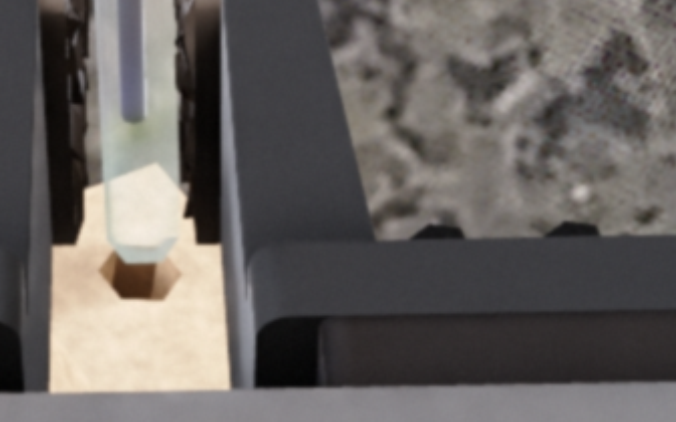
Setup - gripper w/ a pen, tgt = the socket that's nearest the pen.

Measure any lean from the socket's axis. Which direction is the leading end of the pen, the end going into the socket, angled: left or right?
right

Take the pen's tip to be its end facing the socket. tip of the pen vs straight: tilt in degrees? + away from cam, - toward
+5°

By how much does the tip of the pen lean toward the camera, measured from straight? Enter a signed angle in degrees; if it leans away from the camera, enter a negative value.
-5°

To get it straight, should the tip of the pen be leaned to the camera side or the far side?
Lean it 5° to the camera side.

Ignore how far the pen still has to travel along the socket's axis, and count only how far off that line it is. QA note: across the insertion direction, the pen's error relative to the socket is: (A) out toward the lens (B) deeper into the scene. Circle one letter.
B

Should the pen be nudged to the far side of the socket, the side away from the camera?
No
